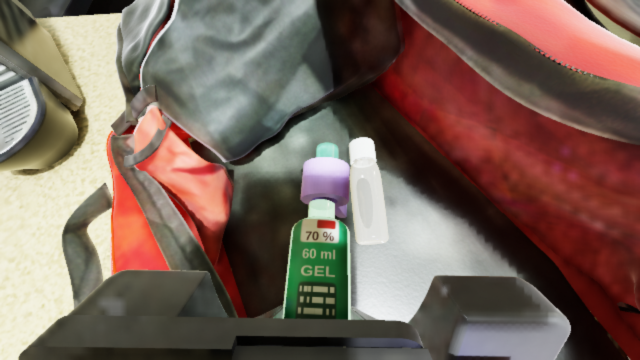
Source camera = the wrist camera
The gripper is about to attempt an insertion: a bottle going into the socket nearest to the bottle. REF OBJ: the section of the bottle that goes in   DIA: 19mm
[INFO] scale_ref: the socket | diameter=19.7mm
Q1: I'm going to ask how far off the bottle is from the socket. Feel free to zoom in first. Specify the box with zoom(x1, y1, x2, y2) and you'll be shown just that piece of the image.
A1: zoom(260, 140, 420, 300)
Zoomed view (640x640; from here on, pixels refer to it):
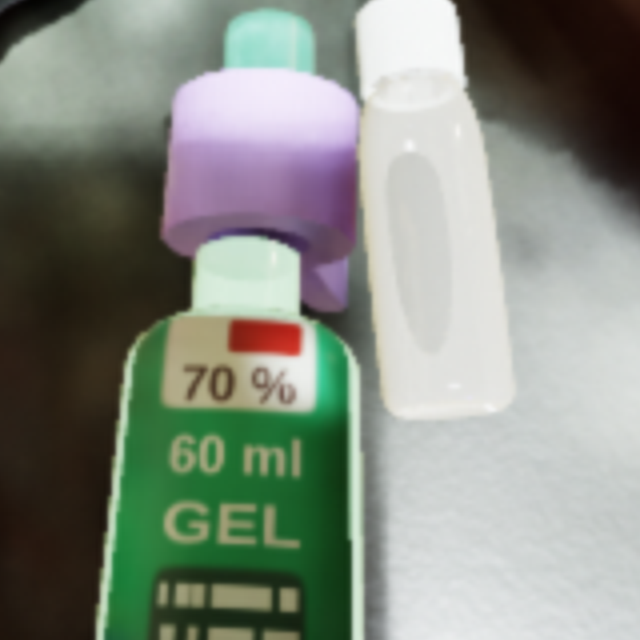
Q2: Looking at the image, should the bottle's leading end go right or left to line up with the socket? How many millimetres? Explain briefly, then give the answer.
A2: Leading end at (247, 260), socket at (258, 244)
Gap along the axis ≈ 4.3 mm
Pushed straight in, it lands at (249, 237)
Its miss has a component of 9.7 px left
Scale that way ≈ 5.38 px/mm
Offset = 9.7 / 5.38 = 1.8 mm
Final answer: Right, 1.8 mm
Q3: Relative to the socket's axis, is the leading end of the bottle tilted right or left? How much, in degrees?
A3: 0°
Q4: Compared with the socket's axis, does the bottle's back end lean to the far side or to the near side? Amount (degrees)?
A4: Near side, 9°
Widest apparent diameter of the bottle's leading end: 104 px
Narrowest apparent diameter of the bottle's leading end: 44 px
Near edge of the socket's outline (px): (259, 228)
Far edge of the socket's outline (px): (257, 258)
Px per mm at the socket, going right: 5.3
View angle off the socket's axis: 73°
